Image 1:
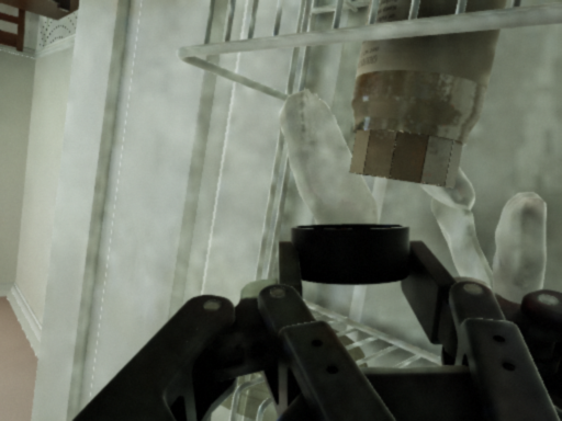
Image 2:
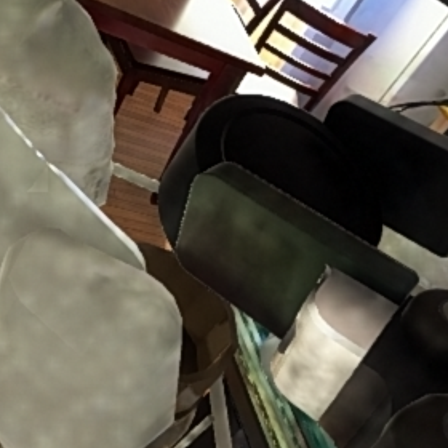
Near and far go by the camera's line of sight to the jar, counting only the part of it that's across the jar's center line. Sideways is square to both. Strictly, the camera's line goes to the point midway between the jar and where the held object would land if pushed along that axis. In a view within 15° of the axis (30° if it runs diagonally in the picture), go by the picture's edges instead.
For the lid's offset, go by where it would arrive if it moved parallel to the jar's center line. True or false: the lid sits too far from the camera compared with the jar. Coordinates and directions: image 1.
False
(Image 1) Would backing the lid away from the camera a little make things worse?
No
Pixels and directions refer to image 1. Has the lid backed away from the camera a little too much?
No
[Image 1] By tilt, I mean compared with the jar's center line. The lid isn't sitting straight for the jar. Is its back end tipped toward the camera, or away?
Toward
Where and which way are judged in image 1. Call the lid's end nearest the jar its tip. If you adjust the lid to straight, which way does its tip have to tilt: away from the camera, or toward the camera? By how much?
Toward the camera, 4 degrees
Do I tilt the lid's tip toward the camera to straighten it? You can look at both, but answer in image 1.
Yes.
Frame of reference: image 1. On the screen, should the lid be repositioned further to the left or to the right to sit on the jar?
It should be repositioned further to the right.
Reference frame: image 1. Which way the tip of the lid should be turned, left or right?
It should be turned to the right.
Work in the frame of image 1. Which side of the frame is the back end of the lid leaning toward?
Right
